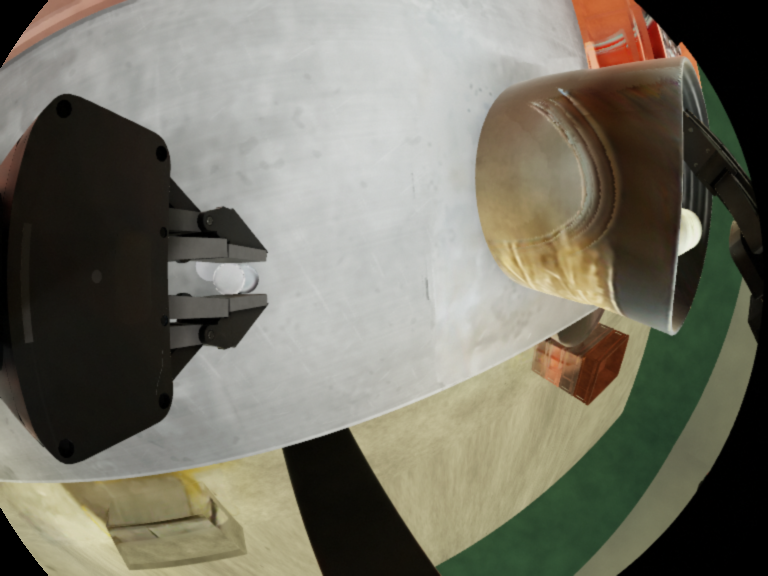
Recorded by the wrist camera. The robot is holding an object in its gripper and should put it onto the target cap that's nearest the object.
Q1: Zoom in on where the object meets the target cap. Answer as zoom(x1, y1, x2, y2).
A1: zoom(190, 210, 300, 320)
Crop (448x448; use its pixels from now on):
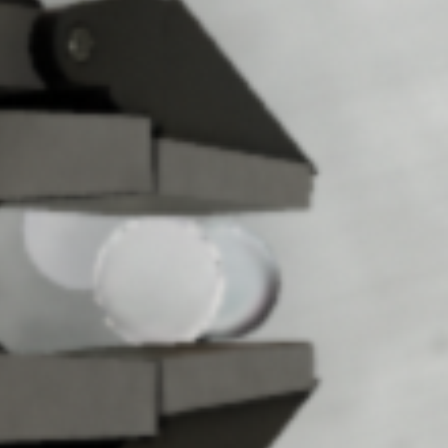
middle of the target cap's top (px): (221, 284)
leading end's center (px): (160, 280)
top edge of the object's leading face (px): (151, 212)
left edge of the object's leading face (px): (95, 289)
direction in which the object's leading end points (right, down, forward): [-0.47, -0.06, 0.88]
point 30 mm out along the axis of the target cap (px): (219, 340)
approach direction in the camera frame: [-0.42, -0.28, 0.87]

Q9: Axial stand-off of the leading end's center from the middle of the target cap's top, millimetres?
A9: Unclear when looking along the axis: roughly 14 to 35 mm. A side view would settle it.
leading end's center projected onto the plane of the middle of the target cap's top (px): (166, 251)

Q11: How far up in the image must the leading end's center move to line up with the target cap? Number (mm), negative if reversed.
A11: -6

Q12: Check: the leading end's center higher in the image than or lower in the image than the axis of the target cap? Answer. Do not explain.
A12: higher

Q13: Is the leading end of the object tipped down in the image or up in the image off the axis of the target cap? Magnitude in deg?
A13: Unclear from this view: somewhere between 5° down and 36° down. A closer look or another angle would help.

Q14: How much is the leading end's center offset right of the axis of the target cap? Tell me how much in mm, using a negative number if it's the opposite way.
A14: -8

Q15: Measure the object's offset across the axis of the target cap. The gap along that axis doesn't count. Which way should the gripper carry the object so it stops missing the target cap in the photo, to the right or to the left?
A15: It should carry it to the right.

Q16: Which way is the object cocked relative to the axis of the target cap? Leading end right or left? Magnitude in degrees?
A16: Can't tell exactly from this view: somewhere between 31° left and 1° right. A closer look or another angle would help.
